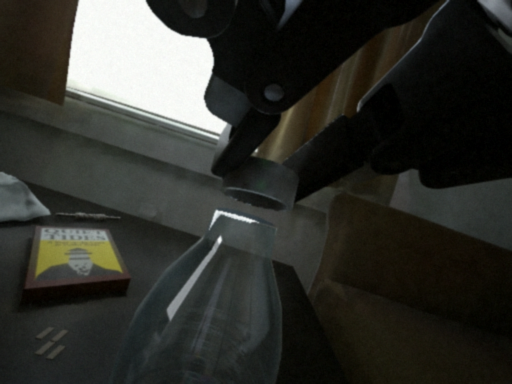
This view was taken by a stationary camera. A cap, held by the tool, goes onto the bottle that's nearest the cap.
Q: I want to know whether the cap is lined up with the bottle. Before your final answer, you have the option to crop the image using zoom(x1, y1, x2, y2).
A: zoom(160, 140, 300, 280)
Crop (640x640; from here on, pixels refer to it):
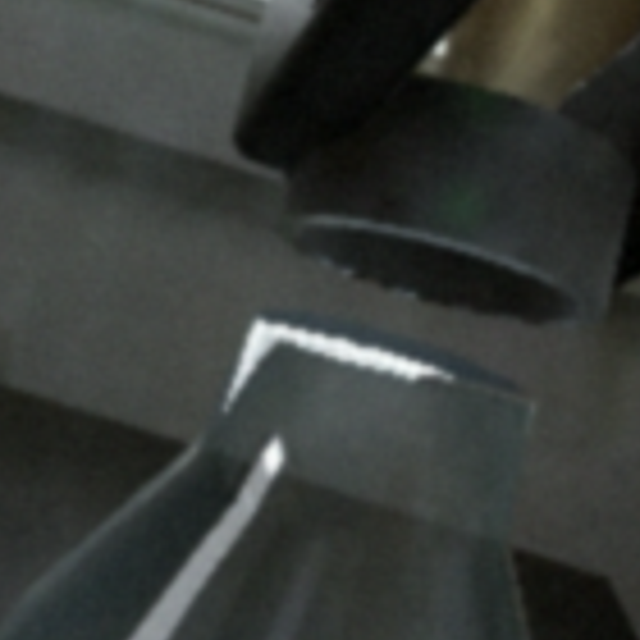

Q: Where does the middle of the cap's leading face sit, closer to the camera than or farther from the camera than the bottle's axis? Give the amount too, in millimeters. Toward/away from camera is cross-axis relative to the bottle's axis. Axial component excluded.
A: Farther, 1.1 mm

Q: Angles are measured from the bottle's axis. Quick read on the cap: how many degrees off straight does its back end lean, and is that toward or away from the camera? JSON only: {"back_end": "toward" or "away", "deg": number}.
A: {"back_end": "away", "deg": 15}

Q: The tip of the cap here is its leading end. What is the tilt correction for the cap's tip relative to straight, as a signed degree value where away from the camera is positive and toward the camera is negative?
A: +15°

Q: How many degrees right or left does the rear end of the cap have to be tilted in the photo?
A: 2° right.

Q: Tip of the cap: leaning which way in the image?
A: Right

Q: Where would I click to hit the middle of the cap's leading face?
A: (437, 276)

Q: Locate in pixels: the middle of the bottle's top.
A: (396, 356)

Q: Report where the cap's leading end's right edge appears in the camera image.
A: (600, 322)

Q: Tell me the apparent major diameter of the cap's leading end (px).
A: 343 px

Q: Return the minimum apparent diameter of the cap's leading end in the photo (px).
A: 65 px

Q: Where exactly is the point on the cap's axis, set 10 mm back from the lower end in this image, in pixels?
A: (466, 170)

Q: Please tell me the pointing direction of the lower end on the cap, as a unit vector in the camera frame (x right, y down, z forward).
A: [-0.26, 0.94, -0.22]

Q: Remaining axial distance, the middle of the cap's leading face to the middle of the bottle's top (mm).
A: 7.6 mm

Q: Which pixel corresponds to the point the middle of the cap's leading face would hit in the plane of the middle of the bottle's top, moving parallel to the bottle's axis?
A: (410, 358)
